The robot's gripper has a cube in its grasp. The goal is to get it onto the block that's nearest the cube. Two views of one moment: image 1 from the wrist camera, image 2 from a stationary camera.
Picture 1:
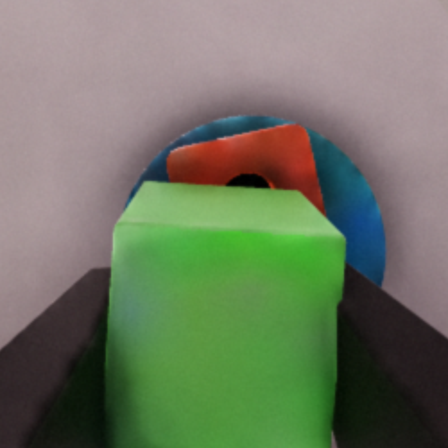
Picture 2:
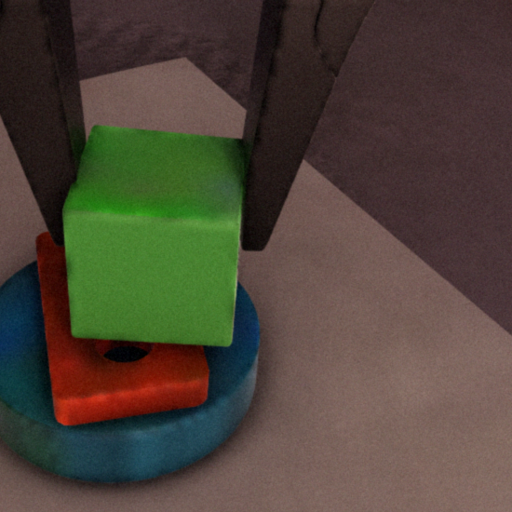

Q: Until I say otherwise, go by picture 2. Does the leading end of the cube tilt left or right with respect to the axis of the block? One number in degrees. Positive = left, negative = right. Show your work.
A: Leading end at (161, 294)
20 mm back along its center line: (161, 205)
If it were straight, that would be at (161, 210)
The difference has a component of 1.2 px right
At about 6.02 px/mm, that's 1.2 / 6.02 = 0.2 mm
Its tail end leans asin(0.2 / 20) = 1° that way, so its leading end points left
=> 1
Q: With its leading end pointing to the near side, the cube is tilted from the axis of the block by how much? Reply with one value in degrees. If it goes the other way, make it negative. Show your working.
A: Leading end at (161, 294)
20 mm back along its center line: (161, 205)
If it were straight, that would be at (161, 210)
The difference has a component of 5.3 px to the far side
At about 3.66 px/mm, that's 5.3 / 3.66 = 1.4 mm
Its tail end leans asin(1.4 / 20) = 4° that way, so its leading end points to the near side
=> 4
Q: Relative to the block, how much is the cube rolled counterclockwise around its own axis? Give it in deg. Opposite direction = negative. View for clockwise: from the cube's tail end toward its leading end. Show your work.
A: Across its leading end, its midline runs from (85, 289) to (235, 299)
Matched to the block, that would run from (84, 302) to (234, 287)
So it's rolled about 16° clockwise
=> -16
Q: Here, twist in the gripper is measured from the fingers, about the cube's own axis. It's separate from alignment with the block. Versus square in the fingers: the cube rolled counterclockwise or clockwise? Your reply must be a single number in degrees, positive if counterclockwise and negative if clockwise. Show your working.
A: Across its leading end, its midline runs from (85, 289) to (235, 299)
Square in the fingers, that would run from (84, 294) to (235, 295)
So it's rolled about 5° clockwise
=> -5
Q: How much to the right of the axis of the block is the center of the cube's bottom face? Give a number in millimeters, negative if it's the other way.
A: 7.7
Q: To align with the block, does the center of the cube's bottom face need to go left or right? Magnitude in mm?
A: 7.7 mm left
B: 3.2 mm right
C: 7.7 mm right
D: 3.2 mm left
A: A
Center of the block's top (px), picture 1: (261, 258)
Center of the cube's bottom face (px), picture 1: (217, 263)
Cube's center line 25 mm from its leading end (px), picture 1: (222, 337)
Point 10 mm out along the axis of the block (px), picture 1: (269, 276)
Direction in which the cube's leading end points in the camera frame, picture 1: [-0.04, -0.02, 1.00]
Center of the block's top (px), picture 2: (118, 300)
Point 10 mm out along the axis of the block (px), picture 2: (116, 259)
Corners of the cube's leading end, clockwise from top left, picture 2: (98, 245), (239, 256), (231, 349), (70, 339)
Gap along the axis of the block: 1.3 mm
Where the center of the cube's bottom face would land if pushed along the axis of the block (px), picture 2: (161, 299)
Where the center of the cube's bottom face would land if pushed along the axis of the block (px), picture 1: (216, 261)
